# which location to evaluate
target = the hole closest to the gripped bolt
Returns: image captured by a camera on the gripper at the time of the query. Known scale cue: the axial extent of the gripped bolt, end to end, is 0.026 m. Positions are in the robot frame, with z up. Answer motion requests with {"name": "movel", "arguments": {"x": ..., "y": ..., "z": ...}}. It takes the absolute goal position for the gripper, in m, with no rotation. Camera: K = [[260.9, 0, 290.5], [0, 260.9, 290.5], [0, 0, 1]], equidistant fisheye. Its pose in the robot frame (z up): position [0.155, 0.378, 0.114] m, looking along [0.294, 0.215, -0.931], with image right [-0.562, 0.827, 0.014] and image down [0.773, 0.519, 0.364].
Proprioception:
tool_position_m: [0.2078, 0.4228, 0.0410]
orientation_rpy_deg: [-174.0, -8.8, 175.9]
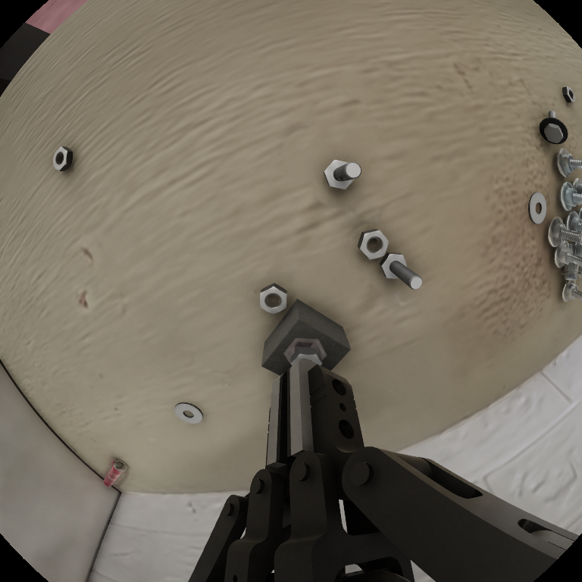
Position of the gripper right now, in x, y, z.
[0.2078, 0.4228, 0.0410]

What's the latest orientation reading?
[-174.0, -8.8, 175.9]
